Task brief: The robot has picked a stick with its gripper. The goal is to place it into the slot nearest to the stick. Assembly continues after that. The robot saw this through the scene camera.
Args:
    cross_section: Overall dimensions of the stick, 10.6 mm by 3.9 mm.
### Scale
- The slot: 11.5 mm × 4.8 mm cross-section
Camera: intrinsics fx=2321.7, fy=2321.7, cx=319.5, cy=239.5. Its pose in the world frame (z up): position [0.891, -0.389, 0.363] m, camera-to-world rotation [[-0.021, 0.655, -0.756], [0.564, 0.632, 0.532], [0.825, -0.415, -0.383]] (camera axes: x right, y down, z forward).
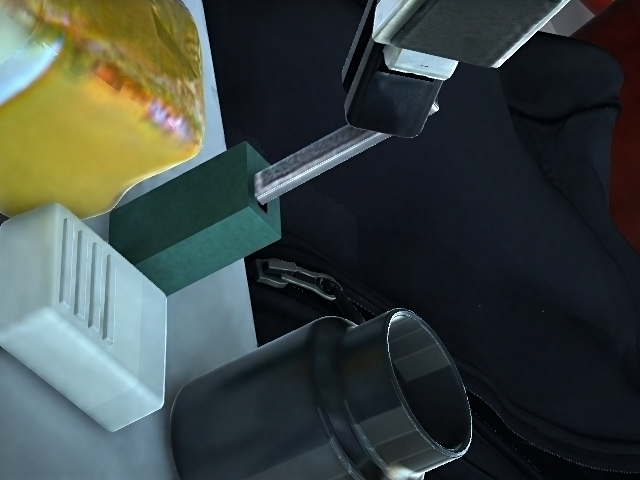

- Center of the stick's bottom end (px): [256, 190]
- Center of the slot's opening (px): [261, 195]
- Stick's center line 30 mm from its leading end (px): [346, 142]
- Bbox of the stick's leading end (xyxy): [252, 174, 261, 207]
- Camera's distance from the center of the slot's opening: 65.5 cm
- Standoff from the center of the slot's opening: 1.2 mm
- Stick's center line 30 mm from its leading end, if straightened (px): [345, 144]
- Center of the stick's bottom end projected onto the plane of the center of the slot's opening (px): [253, 192]
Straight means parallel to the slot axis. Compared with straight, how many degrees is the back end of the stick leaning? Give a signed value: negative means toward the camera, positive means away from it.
+3°
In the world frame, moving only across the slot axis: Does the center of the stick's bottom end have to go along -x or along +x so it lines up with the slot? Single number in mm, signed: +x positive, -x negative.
-2.8
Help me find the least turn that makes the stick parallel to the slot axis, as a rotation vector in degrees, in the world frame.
[1, 3, 0]
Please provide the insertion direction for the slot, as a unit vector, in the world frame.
[0.00, 0.00, -1.00]
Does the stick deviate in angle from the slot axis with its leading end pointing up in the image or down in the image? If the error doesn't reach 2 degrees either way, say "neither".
neither
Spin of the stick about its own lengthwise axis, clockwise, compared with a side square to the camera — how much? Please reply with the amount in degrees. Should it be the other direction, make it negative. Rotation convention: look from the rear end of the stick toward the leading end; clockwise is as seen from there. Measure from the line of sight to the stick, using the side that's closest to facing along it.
-35
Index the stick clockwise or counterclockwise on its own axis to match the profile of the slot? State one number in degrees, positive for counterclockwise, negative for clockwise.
4
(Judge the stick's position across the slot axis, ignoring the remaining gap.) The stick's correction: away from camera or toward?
Away from the camera.
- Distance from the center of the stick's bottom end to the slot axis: 4.8 mm
